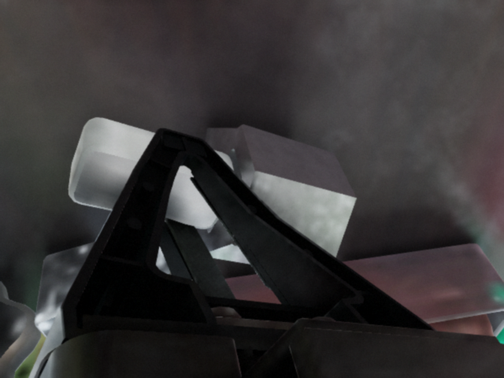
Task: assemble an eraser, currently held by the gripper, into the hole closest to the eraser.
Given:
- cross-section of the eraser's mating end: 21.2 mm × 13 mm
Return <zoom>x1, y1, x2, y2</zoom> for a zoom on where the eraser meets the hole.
<zoom>50, 60, 310, 320</zoom>
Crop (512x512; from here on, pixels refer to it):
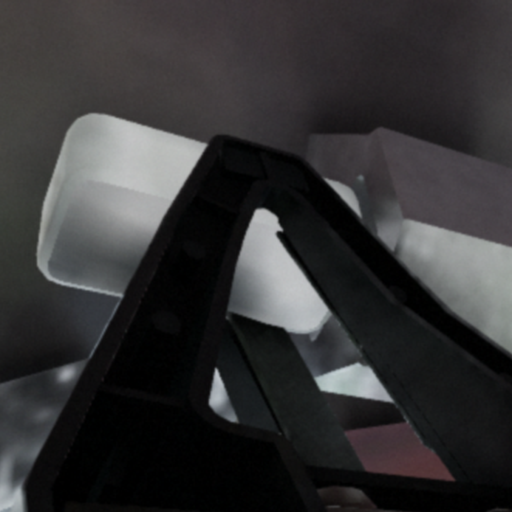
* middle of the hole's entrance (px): (336, 258)
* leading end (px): (341, 265)
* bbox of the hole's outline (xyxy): [299, 169, 379, 346]
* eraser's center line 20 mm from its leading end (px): (215, 234)
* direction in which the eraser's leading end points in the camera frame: [0.87, 0.22, 0.45]
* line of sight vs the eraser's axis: 67 deg
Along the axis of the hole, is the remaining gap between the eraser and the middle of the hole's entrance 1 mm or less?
yes
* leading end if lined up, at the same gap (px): (332, 257)
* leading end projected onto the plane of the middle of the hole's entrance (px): (345, 265)
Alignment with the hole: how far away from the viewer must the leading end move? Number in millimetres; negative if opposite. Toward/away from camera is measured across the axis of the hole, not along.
4.0
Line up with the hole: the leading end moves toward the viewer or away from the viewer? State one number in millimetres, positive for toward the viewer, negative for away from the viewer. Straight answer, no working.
-4.0
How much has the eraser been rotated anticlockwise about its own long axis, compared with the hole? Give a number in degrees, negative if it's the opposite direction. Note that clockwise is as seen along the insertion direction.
-1
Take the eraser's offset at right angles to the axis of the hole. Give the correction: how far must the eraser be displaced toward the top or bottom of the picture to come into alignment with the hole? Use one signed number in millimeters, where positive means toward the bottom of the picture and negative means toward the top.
-0.8 mm
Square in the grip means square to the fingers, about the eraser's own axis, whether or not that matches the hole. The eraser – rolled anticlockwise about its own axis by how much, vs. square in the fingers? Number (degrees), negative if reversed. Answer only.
-1
